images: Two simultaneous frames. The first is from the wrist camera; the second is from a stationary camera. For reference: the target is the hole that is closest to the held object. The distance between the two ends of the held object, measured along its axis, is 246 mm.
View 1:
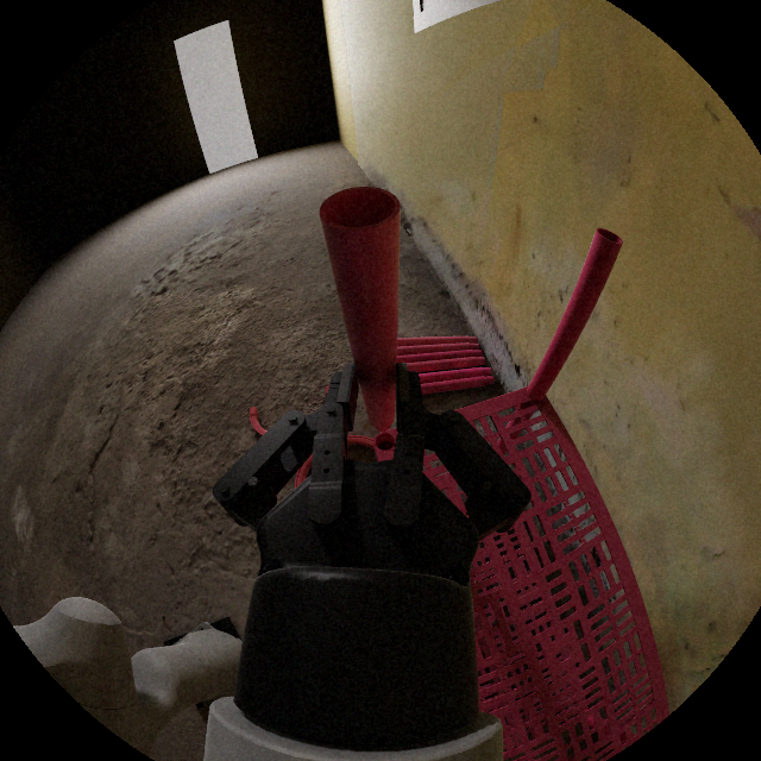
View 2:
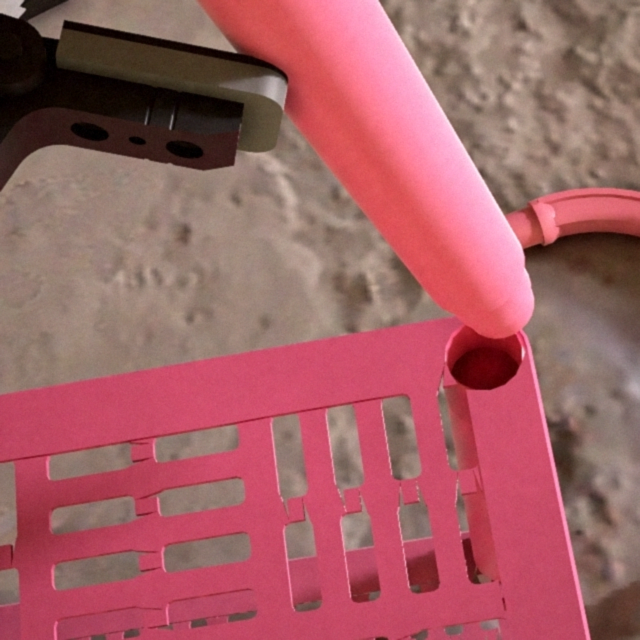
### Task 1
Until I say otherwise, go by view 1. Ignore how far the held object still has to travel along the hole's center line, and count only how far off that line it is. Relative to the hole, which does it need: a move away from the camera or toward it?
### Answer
toward
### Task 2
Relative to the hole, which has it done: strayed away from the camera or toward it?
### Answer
away
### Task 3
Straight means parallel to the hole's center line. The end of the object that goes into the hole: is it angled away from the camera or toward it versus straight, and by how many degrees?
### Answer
Away from the camera, 13.1°
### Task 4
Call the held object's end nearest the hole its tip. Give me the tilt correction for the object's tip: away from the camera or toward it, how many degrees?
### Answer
Toward the camera, 13.1°
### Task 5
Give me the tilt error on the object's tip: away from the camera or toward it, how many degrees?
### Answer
Away from the camera, 13.1°
